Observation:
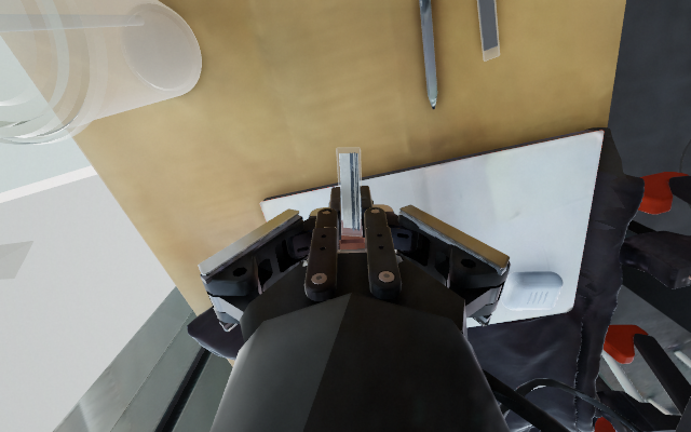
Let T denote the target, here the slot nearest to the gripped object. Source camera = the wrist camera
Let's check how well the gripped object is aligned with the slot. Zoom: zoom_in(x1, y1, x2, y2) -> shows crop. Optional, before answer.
zoom_in(300, 150, 410, 260)
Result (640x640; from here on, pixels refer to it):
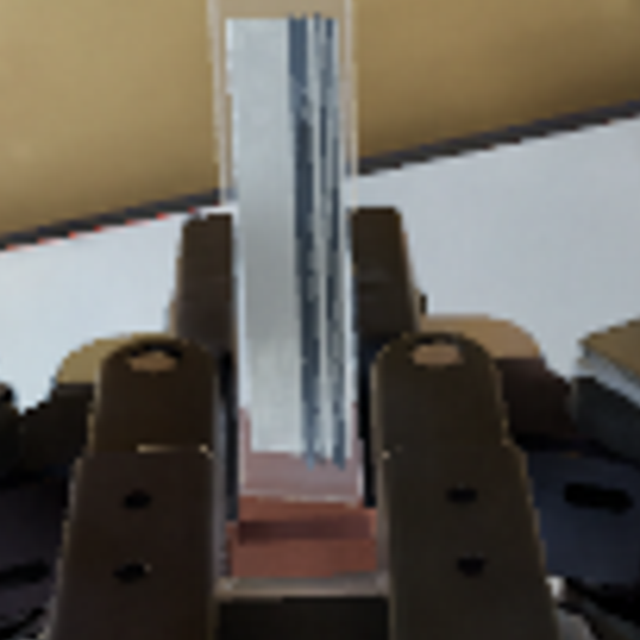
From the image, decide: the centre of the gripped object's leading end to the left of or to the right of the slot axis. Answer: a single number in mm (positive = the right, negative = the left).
-0.2
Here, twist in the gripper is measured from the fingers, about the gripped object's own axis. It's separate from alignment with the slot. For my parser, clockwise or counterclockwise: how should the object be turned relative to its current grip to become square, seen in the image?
counterclockwise
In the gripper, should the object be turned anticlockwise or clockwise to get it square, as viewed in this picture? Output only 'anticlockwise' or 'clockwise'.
anticlockwise
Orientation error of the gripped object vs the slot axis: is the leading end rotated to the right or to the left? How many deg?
right, 0.4 degrees
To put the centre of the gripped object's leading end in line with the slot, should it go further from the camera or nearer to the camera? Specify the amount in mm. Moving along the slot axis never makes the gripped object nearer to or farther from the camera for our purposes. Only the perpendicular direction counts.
nearer, 2.1 mm
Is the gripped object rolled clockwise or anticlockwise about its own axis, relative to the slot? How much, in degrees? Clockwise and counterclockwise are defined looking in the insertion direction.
clockwise, 12.5 degrees
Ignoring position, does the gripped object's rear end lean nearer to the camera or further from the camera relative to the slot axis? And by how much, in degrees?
further, 0.6 degrees
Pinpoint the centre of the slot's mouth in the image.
(304, 529)
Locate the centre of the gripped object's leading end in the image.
(301, 494)
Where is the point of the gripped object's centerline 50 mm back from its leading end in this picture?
(285, 129)
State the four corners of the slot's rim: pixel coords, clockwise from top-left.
(236, 520), (372, 515), (374, 538), (235, 543)
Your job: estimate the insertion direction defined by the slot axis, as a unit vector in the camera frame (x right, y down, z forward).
[0.04, 0.90, 0.44]
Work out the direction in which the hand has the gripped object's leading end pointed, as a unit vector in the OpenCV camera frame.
[0.05, 0.90, 0.43]
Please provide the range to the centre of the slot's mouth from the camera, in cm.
20.8 cm
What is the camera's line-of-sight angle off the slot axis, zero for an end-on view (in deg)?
58.6 degrees
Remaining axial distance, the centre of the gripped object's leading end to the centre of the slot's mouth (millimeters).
4.2 mm
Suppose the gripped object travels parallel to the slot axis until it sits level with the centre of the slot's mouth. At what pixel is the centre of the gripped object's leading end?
(302, 521)
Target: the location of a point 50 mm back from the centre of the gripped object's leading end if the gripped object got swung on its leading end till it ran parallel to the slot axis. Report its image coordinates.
(288, 130)
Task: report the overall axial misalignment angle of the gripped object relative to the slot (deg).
0.7 degrees
